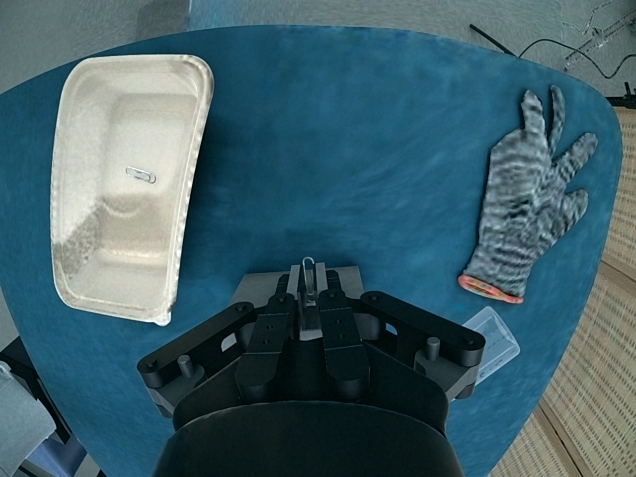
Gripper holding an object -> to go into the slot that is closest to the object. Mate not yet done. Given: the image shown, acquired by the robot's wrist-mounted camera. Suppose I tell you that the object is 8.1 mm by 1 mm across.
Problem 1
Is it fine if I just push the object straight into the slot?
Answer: Not yet. Twist the object 13° anticlockwise, as seen from its back end. Move the object 1.5 mm to the left. Then push it straight in.
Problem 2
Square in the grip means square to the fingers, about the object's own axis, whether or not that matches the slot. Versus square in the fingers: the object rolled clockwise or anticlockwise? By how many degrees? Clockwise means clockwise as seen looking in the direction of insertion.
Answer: Hard to tell from this view: probably between 27° clockwise and 9° anticlockwise. I'd look again from closer, or from another side.
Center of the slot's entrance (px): (309, 304)
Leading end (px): (312, 302)
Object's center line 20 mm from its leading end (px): (308, 272)
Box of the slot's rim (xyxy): [301, 302, 318, 306]
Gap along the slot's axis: 1.1 mm
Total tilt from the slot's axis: 1°
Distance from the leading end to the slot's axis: 1.5 mm
